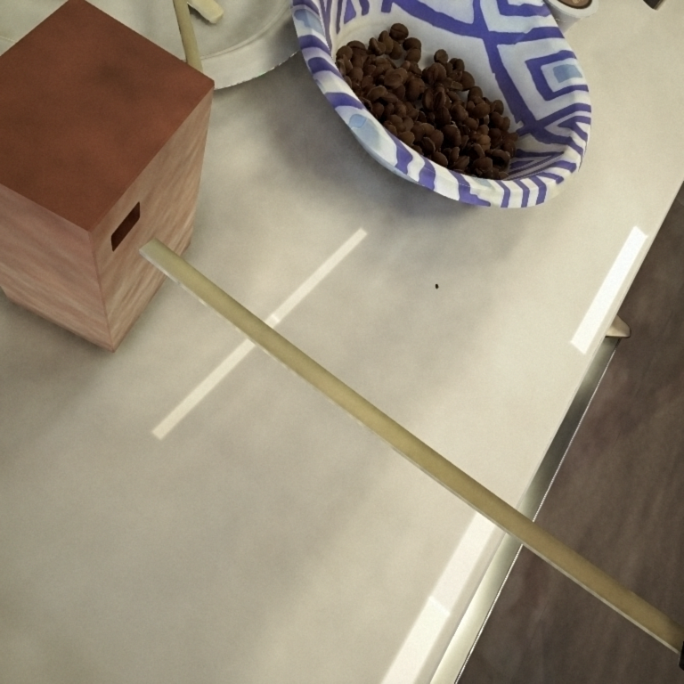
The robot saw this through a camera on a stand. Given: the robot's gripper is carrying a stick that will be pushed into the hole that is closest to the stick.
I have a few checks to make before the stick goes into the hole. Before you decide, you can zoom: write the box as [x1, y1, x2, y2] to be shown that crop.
[60, 140, 230, 310]
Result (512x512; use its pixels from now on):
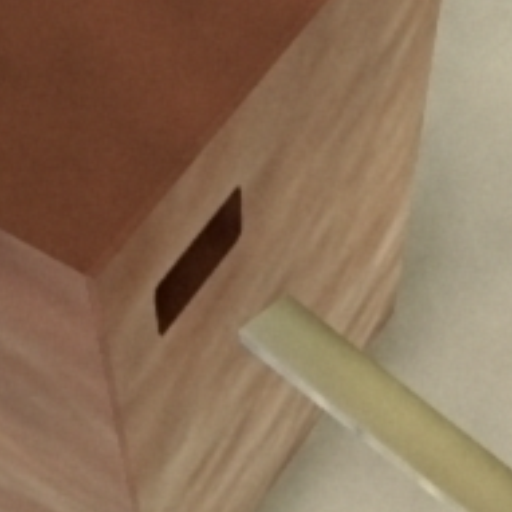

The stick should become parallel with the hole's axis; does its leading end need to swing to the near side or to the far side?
near side

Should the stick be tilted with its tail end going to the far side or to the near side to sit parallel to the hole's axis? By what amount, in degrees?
far side, 13°

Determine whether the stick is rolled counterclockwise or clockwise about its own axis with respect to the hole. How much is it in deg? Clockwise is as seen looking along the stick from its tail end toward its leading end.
clockwise, 1°
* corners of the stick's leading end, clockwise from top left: (237, 331), (286, 289), (288, 304), (240, 345)
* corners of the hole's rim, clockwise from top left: (240, 181), (242, 235), (159, 340), (153, 290)
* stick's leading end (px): (263, 317)
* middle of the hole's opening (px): (199, 261)

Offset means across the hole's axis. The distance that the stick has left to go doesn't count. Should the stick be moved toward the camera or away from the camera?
toward the camera

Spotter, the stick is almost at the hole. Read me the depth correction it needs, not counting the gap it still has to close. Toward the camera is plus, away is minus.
+1.7 mm
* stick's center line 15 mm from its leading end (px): (414, 425)

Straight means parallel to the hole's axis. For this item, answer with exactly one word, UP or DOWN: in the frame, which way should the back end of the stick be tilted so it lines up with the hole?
UP
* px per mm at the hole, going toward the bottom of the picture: 13.0
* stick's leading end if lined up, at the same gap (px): (267, 298)
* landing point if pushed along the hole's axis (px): (197, 281)
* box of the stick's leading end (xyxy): [237, 289, 288, 345]
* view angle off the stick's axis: 62°
